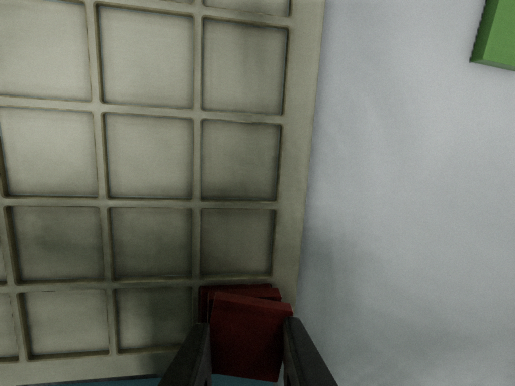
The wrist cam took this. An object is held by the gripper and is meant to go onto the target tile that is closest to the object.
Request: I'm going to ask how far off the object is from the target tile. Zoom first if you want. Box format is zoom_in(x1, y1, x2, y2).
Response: zoom_in(180, 246, 320, 386)
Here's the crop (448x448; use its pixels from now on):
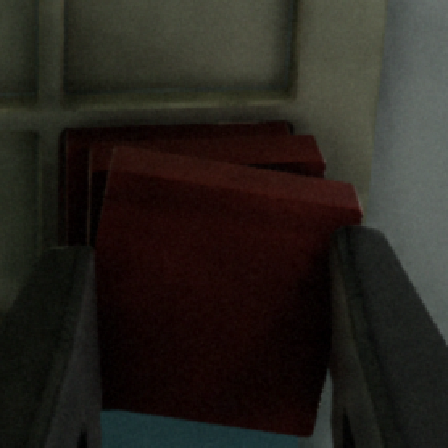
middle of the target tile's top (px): [205, 268]
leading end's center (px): [213, 275]
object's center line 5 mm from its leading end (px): [213, 305]
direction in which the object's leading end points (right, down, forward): [-0.04, -0.14, 0.99]
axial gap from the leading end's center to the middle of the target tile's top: 4.0 mm
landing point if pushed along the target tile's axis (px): [208, 249]

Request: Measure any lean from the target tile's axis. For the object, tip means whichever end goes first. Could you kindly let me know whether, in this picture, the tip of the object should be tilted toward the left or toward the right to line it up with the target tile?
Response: The tip should be tilted toward the left.

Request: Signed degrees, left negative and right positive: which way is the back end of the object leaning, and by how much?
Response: -6°

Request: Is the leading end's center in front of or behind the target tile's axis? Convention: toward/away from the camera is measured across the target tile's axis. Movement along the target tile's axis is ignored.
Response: in front

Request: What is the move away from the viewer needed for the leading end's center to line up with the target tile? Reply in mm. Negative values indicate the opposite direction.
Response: 2.2

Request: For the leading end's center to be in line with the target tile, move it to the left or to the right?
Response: left

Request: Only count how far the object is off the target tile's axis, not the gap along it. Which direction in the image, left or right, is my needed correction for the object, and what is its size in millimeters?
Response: Left, 0.7 mm

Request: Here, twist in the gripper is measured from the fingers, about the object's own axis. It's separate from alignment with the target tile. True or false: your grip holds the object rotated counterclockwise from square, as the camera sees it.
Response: False

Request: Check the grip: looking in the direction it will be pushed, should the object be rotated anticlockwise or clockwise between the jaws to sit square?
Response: It should be rotated anticlockwise between the jaws.

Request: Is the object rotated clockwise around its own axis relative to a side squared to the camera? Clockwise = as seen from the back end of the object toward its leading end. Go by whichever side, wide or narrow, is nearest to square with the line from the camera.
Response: yes

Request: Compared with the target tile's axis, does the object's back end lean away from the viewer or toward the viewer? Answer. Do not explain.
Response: toward

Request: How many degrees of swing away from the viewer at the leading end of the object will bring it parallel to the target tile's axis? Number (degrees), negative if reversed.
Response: -7

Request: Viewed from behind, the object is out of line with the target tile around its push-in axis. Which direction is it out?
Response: Clockwise
